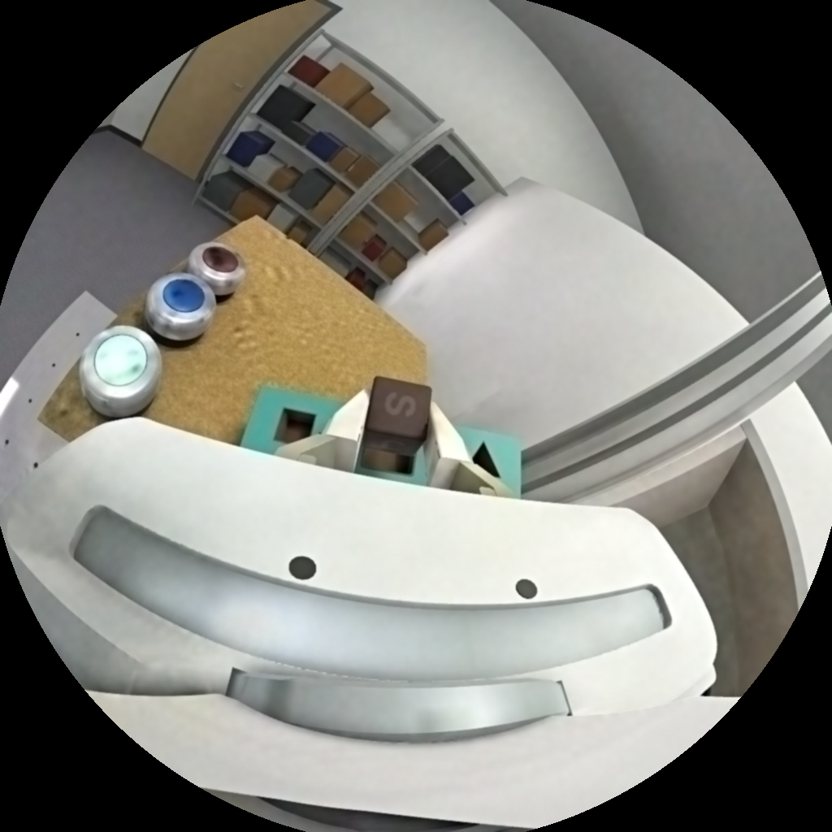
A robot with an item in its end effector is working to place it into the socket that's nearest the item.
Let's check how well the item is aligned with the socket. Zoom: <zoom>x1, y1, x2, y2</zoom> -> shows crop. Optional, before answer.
<zoom>320, 380, 430, 490</zoom>
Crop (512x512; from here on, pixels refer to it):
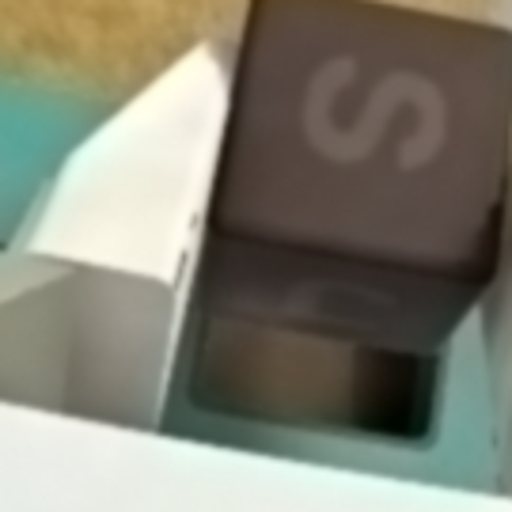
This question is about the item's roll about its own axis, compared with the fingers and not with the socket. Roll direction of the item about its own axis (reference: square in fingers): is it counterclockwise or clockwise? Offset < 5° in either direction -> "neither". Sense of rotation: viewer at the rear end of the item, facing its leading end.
neither
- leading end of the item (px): (333, 224)
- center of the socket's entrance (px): (330, 311)
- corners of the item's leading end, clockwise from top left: (236, 93), (465, 140), (437, 361), (191, 316)
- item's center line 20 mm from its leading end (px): (357, 163)
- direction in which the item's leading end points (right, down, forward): [-0.21, 0.39, 0.89]
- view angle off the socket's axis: 19.6°
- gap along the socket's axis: 27 mm
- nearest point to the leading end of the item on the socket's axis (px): (357, 247)
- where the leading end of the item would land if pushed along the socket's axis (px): (309, 290)
